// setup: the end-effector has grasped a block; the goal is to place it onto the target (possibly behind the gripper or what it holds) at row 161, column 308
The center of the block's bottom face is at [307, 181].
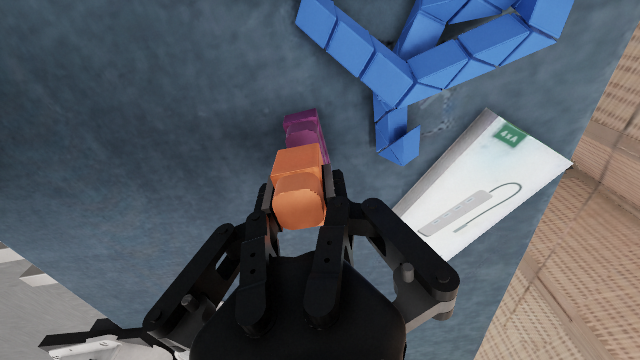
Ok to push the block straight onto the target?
Not yet. Tilt the block's tail end 5.0° away from the camera, pivoting on its leading end. Then guide it straight on.
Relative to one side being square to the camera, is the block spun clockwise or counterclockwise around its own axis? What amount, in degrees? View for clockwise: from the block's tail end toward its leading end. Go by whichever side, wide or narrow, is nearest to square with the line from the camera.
Counterclockwise, 16.0°
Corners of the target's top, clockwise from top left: [282, 135], [315, 127], [331, 183], [302, 190]
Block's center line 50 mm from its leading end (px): [305, 224]
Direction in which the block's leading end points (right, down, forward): [-0.01, -0.53, 0.85]
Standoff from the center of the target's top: 31 mm
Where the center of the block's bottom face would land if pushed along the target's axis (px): [308, 161]
